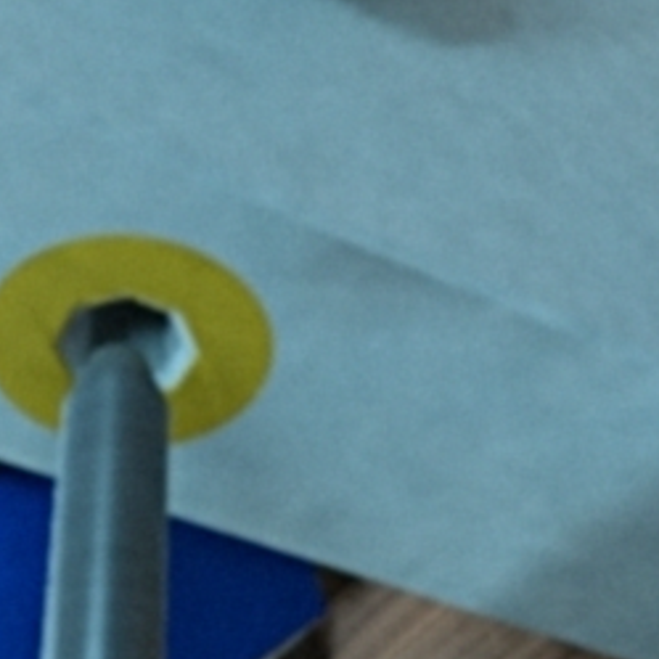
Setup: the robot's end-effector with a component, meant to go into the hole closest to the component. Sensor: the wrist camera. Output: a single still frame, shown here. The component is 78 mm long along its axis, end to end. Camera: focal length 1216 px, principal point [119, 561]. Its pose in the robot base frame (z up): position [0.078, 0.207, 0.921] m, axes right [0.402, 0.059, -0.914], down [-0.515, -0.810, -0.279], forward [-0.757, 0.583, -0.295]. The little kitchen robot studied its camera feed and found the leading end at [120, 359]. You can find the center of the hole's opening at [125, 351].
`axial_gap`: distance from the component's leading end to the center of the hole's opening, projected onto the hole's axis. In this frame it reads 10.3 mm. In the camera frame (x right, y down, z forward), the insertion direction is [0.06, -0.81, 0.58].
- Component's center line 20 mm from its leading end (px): [107, 586]
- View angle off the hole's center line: 44.6°
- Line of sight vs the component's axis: 50.0°
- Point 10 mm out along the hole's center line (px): [118, 437]
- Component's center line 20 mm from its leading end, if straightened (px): [102, 572]
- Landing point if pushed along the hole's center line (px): [127, 269]
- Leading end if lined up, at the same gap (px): [118, 440]
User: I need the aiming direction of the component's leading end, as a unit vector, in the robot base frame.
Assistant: [0.08, 1.00, 0.05]
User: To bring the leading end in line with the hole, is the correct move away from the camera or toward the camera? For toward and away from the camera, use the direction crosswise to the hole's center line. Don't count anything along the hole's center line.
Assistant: Away
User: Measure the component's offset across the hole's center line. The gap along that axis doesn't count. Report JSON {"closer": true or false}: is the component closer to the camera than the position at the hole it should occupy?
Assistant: {"closer": true}
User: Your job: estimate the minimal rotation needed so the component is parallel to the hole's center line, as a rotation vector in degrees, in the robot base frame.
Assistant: [-3, 0, 4]
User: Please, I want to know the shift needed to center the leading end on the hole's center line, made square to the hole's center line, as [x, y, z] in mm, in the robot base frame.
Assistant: [-8.6, 0.0, -3.7]
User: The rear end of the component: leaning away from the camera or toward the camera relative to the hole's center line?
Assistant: Away
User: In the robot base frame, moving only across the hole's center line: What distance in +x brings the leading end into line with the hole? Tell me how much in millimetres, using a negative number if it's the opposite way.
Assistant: -8.6
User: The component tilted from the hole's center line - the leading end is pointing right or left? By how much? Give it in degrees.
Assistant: Left, 1.2°
